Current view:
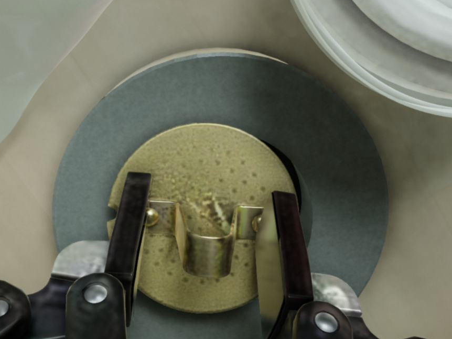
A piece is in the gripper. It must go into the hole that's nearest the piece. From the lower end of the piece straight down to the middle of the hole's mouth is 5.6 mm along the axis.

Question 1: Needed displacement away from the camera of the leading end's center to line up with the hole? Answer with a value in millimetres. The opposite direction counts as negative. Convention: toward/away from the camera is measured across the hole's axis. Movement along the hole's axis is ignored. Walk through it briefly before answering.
Leading end at x=203, y=218, hole at x=220, y=223
Gap along the axis ≈ 5.6 mm
Pushed straight in, it lands at x=203, y=211
Its miss has a component of 13.8 px towards the camera
Scale that way ≈ 2.93 px/mm
Offset = 13.8 / 2.93 = 4.7 mm
So: 4.7

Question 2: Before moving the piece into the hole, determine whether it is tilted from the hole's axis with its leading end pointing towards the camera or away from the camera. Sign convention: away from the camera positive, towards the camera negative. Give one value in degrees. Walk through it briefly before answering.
If it were straight, the piece would be seen about 23° from end-on
It's seen about 14° from end-on
Its back end leans 23 - 14 = 9° towards the camera, so its leading end points away from the camera
So: 9

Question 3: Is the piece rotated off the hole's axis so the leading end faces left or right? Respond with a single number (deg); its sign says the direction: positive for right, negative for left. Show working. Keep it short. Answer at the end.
Leading end at x=203, y=218
30 mm back along its center line: x=212, y=245
If it were straight, that would be at x=207, y=264
The difference has a component of 7.0 px right
At about 4.03 px/mm, that's 7.0 / 4.03 = 1.7 mm
Its back end leans asin(1.7 / 30) = 3° that way, so its leading end points left
So: -3
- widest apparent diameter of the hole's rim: 186 px
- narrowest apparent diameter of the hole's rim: 174 px
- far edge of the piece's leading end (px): x=216, y=310
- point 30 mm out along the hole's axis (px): x=227, y=268
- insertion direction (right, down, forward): [0.00, -0.25, 0.97]
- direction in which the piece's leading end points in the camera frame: [-0.03, -0.09, 1.00]
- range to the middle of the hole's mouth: 16.3 cm
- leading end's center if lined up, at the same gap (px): x=221, y=230
